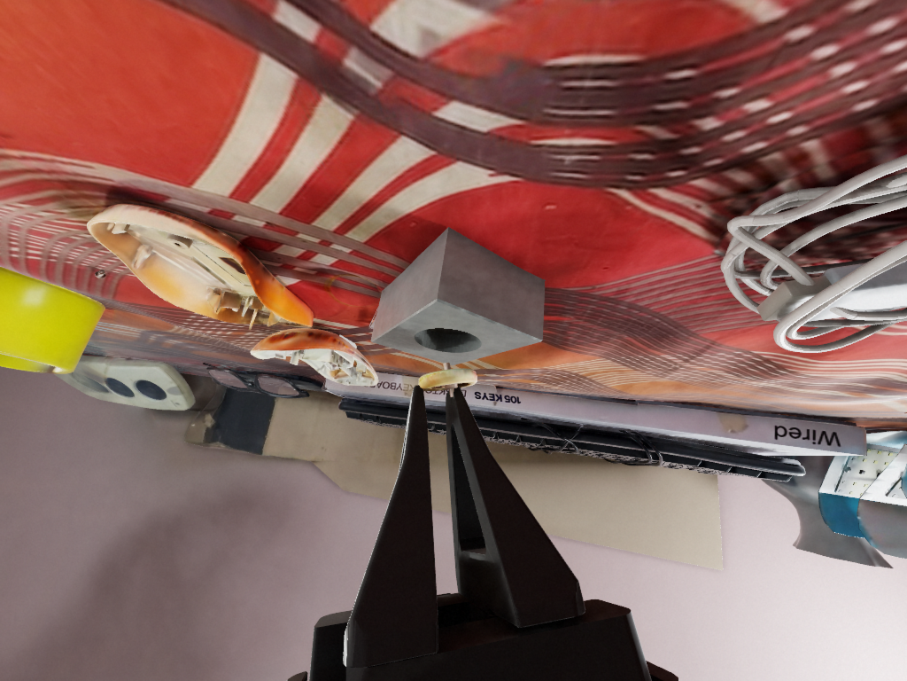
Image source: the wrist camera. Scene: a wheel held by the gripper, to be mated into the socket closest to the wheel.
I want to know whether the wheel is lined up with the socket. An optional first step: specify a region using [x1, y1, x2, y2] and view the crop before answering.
[400, 280, 540, 420]
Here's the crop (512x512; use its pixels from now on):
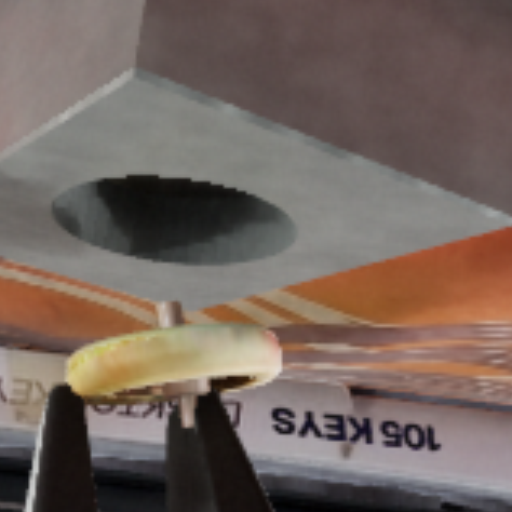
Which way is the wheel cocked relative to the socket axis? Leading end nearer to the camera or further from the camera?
nearer
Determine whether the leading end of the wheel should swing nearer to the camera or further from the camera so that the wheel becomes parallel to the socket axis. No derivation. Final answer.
further
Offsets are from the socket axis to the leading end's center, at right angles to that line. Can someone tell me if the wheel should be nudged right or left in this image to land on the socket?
It should be nudged left.
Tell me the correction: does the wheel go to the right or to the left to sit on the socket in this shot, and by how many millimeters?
To the left, 0.8 millimeters
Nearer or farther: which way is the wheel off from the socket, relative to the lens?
Farther
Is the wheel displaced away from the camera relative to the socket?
Yes
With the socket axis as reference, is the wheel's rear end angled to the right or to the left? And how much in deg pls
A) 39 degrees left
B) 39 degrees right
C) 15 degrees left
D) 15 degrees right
D
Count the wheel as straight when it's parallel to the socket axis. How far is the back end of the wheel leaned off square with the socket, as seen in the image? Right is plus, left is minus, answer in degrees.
15°
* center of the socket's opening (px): (173, 225)
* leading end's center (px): (169, 303)
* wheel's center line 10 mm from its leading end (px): (179, 390)
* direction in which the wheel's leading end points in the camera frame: [-0.12, -0.96, 0.24]
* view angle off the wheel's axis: 80 degrees
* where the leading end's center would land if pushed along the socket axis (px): (176, 249)
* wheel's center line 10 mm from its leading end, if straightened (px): (156, 389)
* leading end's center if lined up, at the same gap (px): (164, 282)
